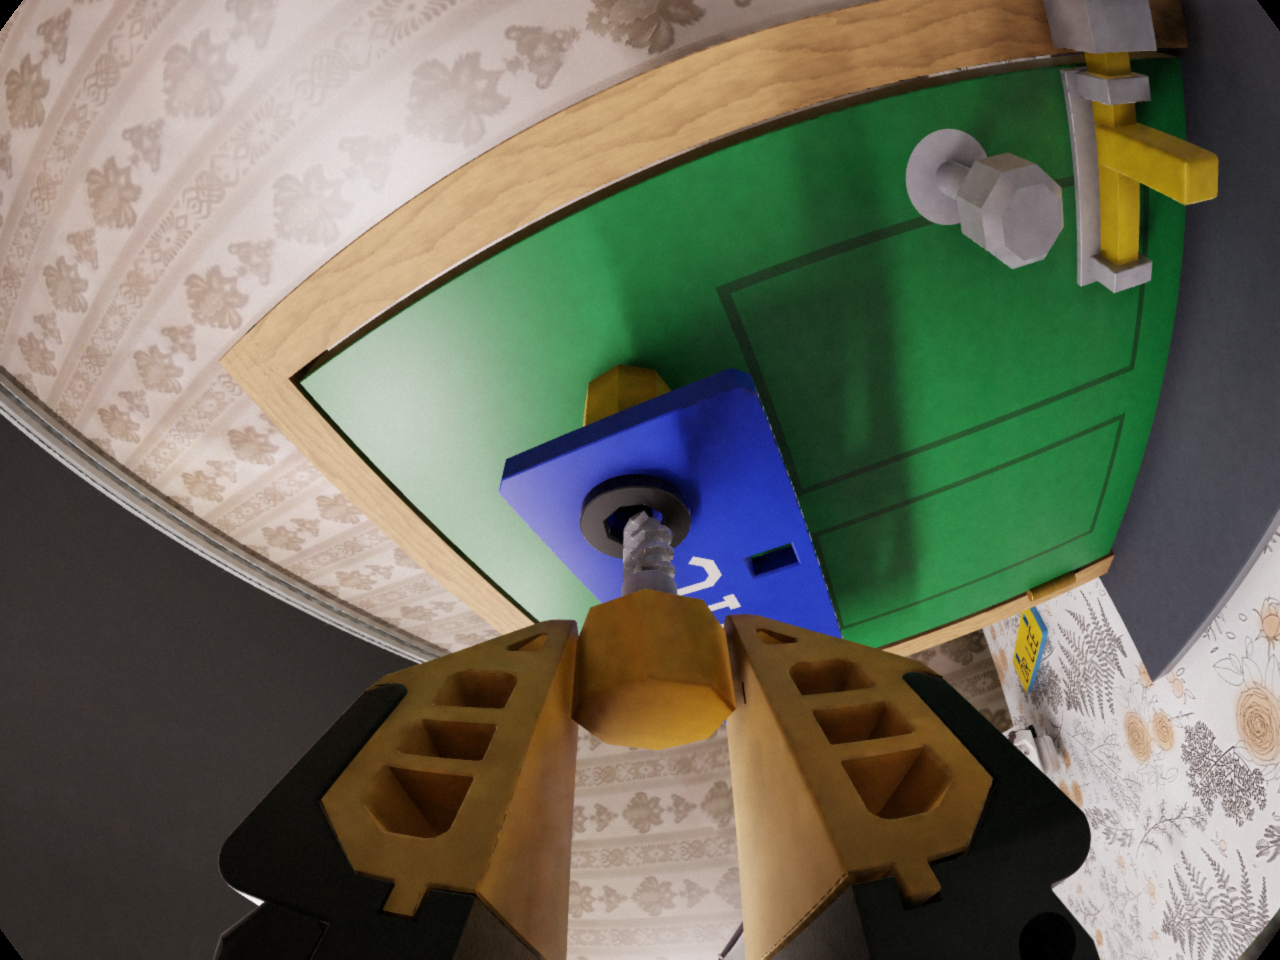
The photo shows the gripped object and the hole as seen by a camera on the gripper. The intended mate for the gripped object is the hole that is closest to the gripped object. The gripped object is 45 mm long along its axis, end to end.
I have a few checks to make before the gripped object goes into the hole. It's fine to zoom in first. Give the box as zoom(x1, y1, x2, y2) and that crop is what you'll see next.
zoom(510, 460, 770, 720)
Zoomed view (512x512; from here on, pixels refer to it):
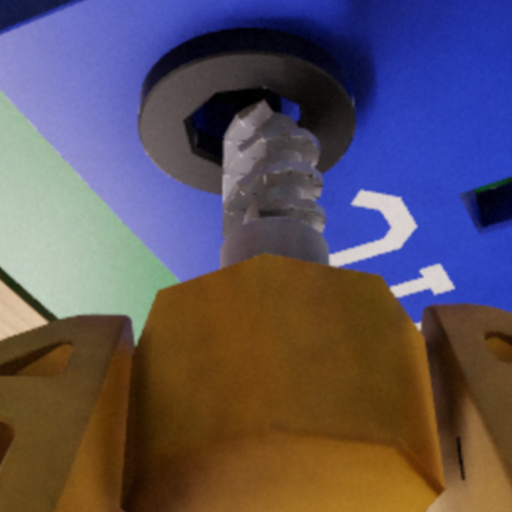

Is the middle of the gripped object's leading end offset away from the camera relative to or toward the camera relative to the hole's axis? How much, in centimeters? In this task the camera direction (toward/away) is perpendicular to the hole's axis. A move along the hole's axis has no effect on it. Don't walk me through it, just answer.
Toward, 0.15 cm

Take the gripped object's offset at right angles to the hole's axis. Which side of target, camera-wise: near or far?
Near.

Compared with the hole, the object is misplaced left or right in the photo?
Right

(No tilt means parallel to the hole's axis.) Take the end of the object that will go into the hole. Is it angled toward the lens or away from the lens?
Away from the lens

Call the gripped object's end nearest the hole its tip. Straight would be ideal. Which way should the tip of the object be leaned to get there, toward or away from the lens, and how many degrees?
Toward the lens, 6°

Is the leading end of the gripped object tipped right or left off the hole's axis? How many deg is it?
Right, 1°
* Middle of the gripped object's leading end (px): (270, 131)
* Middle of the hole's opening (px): (246, 130)
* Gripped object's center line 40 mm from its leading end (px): (280, 457)
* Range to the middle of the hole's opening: 11.6 cm
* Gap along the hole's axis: 0.16 cm
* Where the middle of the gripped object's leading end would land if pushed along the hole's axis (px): (270, 120)
